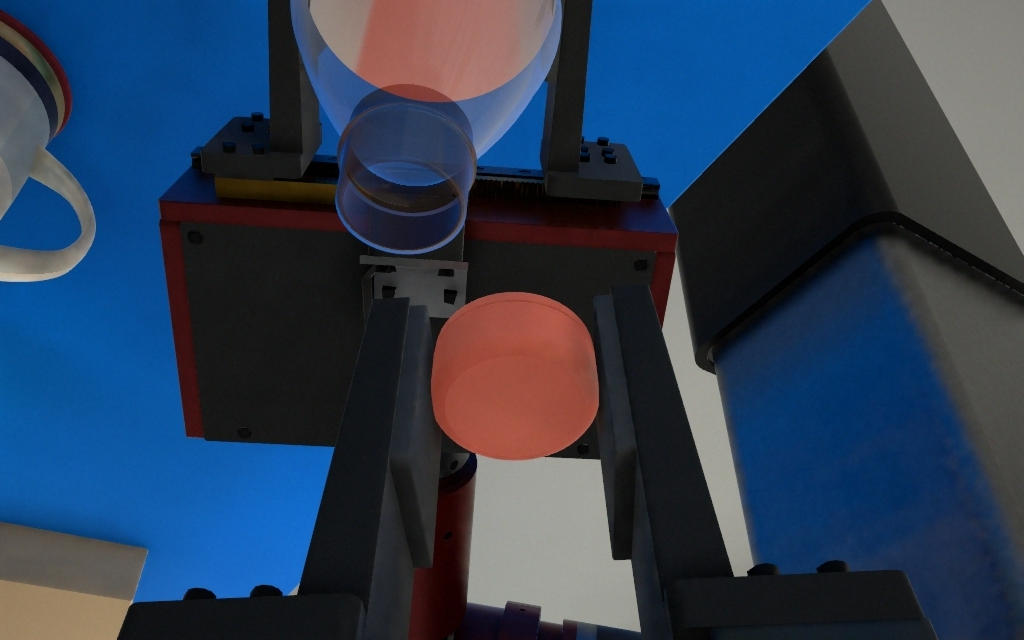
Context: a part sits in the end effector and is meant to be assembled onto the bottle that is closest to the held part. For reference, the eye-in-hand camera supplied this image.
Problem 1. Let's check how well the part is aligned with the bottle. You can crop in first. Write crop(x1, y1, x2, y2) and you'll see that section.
crop(270, 70, 820, 620)
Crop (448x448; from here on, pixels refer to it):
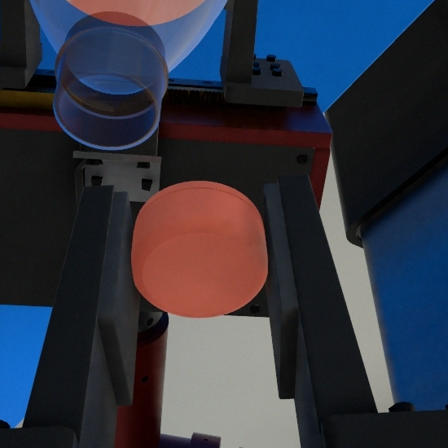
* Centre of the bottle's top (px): x=107, y=112
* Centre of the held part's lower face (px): x=199, y=230
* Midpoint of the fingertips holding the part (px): x=199, y=232
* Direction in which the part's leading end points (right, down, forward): [0.00, -0.63, 0.78]
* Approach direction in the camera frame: [0.00, -0.76, 0.65]
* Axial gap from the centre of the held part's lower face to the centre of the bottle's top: 0.024 m
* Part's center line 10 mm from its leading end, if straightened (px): x=199, y=265
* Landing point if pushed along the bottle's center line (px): x=198, y=155
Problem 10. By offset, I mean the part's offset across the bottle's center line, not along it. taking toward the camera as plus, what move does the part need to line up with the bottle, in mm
+12 mm
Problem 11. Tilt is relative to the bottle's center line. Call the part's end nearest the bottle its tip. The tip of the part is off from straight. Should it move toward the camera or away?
toward
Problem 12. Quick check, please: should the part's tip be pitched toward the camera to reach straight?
Yes
